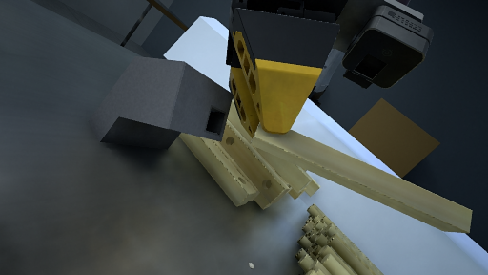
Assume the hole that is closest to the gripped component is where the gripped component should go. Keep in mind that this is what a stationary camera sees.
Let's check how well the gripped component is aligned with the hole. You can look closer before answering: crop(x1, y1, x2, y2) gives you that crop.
crop(180, 0, 390, 210)
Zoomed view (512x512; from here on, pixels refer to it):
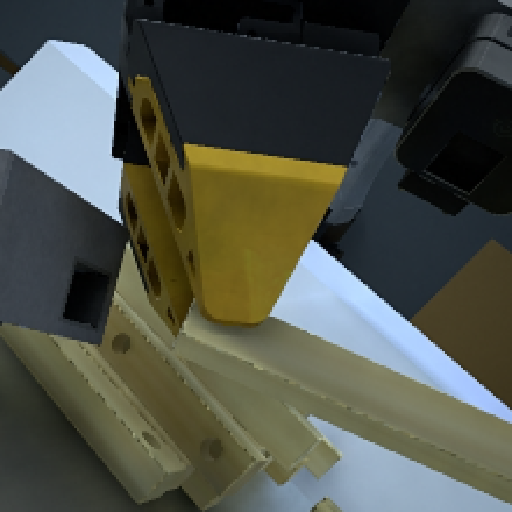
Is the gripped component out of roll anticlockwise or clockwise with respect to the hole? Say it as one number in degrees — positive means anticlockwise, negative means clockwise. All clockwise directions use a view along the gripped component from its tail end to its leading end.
-18
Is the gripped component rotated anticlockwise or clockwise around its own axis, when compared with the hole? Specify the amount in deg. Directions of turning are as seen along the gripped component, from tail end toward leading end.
18° clockwise
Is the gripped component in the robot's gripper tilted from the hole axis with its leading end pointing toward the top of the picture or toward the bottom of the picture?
Up
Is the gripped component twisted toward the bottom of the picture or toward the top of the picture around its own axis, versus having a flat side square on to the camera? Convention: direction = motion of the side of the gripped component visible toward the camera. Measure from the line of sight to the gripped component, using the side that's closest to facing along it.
Up
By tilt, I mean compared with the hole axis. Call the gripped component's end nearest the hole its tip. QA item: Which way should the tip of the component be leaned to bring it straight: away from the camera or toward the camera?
The tip should be leaned 23° away from the camera.
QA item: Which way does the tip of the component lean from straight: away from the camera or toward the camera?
The tip leans 23° toward the camera.
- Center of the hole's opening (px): (87, 295)
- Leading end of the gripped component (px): (185, 319)
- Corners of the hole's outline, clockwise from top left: (76, 260), (109, 276), (96, 327), (62, 317)
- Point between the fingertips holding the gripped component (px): (225, 339)
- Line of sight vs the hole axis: 59°
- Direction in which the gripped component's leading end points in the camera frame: [-0.91, -0.41, 0.02]
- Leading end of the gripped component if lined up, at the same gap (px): (185, 316)
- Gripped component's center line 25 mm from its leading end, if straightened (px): (282, 340)
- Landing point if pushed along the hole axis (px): (87, 298)
